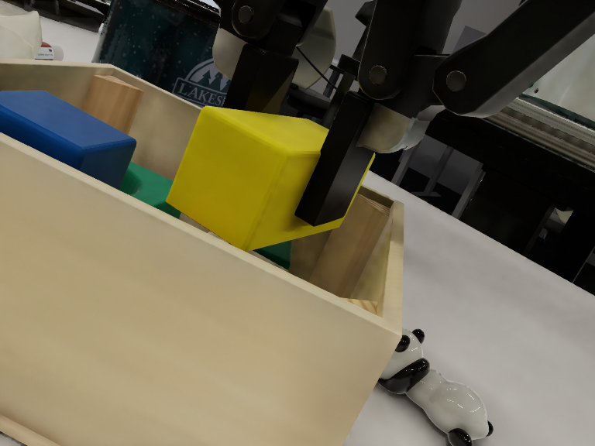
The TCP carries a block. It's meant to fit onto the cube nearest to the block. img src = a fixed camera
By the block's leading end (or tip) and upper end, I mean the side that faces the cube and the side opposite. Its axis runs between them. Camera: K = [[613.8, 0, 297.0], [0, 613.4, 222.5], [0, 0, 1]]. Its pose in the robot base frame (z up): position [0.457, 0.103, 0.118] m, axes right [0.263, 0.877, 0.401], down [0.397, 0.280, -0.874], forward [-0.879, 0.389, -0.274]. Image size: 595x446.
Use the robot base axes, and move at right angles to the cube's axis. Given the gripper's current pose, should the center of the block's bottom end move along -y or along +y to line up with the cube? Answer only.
-y

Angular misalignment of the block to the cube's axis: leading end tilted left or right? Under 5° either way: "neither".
neither

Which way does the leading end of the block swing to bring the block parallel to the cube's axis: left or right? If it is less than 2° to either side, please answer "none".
none

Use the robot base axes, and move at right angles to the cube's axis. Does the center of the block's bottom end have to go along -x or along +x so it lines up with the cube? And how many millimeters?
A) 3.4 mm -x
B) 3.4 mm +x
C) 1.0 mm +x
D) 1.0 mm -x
A

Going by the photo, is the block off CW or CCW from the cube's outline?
It's off 9° CW.

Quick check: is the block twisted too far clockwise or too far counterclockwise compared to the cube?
clockwise

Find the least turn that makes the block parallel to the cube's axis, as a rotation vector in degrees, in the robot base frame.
[-2, -1, 0]

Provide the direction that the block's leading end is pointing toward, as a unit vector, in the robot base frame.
[-0.02, 0.03, -1.00]

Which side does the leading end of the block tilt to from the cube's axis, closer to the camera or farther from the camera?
Farther

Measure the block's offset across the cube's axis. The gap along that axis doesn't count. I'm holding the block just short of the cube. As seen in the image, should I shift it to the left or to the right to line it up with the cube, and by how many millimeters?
To the left, 2.4 mm

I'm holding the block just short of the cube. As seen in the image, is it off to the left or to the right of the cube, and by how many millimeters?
To the right, 2.4 mm

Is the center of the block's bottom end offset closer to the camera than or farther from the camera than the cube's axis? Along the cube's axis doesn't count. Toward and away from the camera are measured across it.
Closer

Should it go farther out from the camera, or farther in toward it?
Farther out from the camera, 2.8 mm.

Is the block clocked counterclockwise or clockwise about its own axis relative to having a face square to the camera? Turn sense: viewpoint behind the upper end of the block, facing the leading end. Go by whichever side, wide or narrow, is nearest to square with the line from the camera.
Clockwise

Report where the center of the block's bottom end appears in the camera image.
(261, 216)

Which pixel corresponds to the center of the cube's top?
(234, 258)

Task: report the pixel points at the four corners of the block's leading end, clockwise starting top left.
(162, 201), (273, 188), (340, 228), (244, 254)

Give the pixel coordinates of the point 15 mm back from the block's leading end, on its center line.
(279, 172)

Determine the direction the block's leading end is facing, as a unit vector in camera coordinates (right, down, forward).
[-0.38, 0.87, 0.31]

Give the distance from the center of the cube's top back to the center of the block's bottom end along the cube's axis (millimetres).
17.2

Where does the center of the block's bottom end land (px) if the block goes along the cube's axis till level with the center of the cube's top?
(240, 264)

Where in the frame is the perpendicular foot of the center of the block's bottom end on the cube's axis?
(255, 210)

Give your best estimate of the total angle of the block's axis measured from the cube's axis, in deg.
2

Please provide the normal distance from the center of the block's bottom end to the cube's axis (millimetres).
3.7
